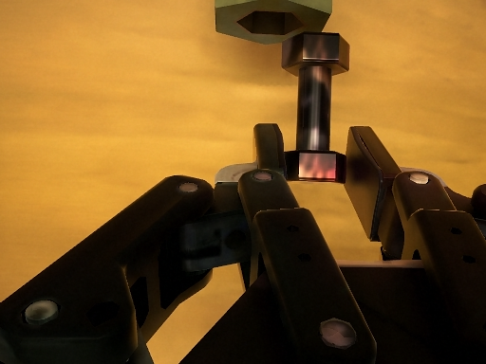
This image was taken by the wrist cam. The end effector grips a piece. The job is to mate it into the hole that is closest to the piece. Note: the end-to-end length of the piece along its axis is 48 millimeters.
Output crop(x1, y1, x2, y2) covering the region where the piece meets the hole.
crop(170, 0, 460, 290)
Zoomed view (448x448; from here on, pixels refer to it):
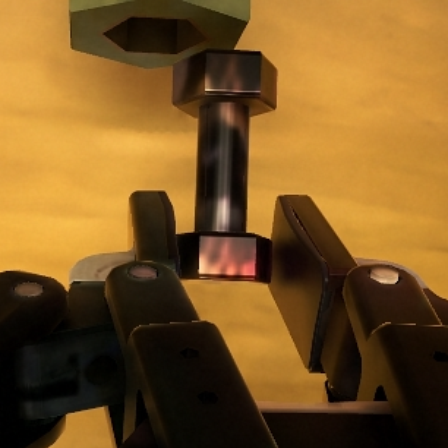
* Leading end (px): (225, 61)
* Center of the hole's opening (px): (155, 36)
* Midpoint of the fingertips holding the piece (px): (216, 235)
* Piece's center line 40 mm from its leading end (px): (219, 244)
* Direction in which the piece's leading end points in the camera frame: [0.04, -1.00, 0.05]
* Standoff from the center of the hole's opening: 7 mm
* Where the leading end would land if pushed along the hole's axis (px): (226, 31)
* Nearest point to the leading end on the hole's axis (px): (154, 65)
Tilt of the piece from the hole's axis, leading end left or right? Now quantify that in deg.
0°
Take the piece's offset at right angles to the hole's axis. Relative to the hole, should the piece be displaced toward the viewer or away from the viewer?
Away from the viewer
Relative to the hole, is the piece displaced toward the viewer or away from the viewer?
Toward the viewer
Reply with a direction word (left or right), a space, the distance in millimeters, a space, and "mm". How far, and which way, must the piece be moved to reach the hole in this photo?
left 16 mm
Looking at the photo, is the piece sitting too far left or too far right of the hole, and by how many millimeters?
Too far right, 16 mm
